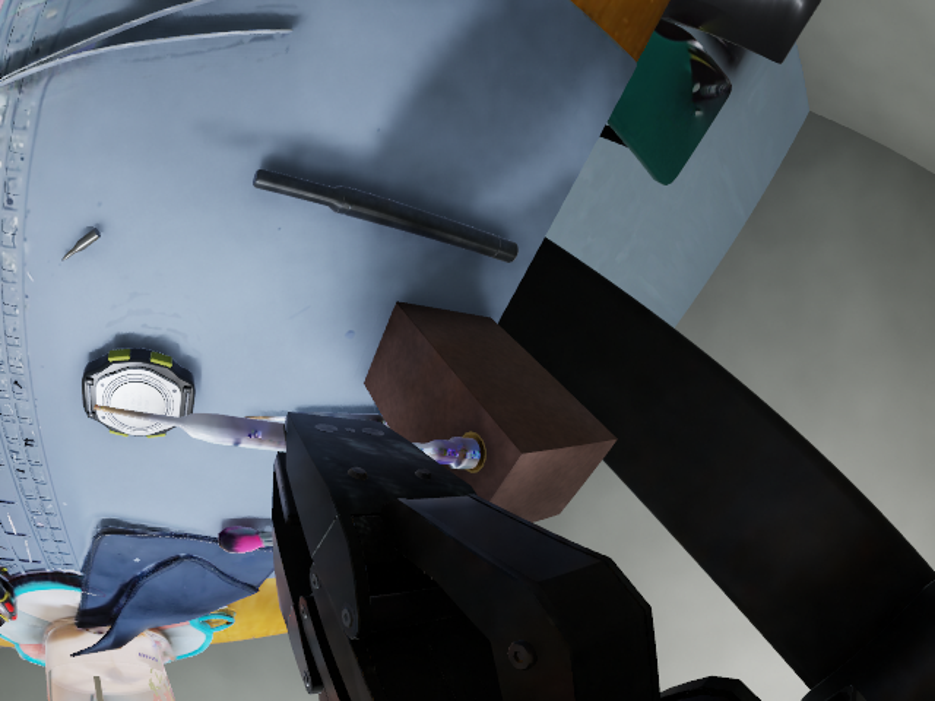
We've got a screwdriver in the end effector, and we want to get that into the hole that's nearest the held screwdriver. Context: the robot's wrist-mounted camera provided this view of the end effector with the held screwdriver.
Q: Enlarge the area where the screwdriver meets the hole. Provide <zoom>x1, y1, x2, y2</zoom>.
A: <zoom>390, 380, 540, 530</zoom>
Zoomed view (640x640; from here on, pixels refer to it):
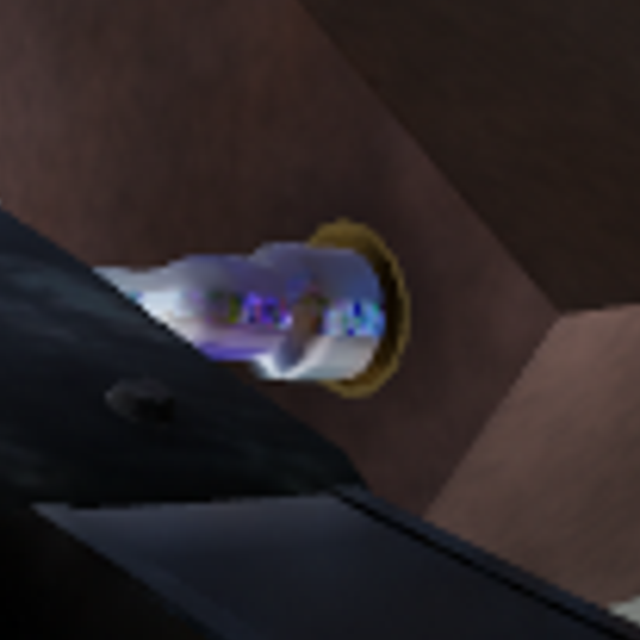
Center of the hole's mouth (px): (346, 308)
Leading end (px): (339, 315)
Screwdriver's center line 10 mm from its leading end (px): (237, 309)
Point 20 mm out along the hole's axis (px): (142, 327)
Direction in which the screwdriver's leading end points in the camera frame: [0.77, 0.18, 0.61]
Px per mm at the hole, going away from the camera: 8.3
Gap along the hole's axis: 2.5 mm
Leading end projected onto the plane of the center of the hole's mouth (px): (363, 312)
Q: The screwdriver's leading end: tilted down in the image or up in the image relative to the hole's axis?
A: Down
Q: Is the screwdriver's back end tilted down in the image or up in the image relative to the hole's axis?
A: Up
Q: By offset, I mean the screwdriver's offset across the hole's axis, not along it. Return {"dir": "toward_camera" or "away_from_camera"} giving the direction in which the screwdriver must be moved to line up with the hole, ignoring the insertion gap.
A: {"dir": "away_from_camera"}
